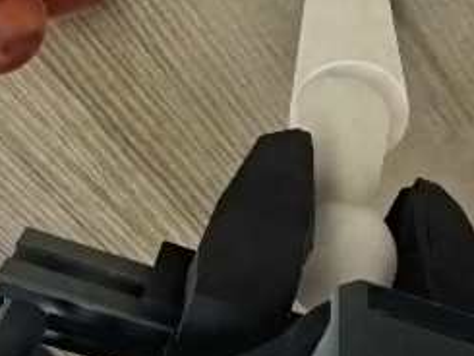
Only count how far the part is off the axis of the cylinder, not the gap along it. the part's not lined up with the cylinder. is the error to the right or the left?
to the left
